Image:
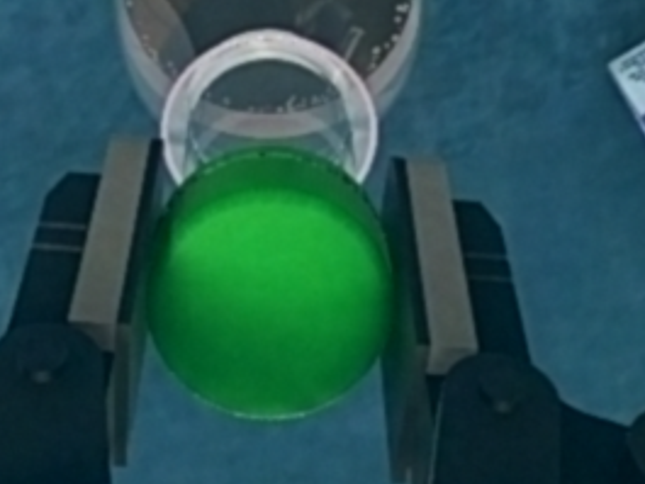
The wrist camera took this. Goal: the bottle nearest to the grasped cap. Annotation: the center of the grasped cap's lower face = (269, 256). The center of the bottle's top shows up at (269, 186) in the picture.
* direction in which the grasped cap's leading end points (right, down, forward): [-0.02, -0.23, 0.97]

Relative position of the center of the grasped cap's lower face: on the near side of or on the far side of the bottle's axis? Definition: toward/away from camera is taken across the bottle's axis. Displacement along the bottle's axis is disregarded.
far side

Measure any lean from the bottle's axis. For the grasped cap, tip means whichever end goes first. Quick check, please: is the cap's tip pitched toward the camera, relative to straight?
No

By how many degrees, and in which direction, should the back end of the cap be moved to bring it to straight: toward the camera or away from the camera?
9°, away from the camera
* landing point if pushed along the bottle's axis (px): (269, 197)
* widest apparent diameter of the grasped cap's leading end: 235 px
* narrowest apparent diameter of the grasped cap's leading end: 218 px
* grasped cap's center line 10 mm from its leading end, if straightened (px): (270, 298)
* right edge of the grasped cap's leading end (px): (386, 255)
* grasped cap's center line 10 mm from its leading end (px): (270, 287)
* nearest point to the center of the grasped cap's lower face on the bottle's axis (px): (269, 244)
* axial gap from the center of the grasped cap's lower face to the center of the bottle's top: 16.3 mm
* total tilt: 9°
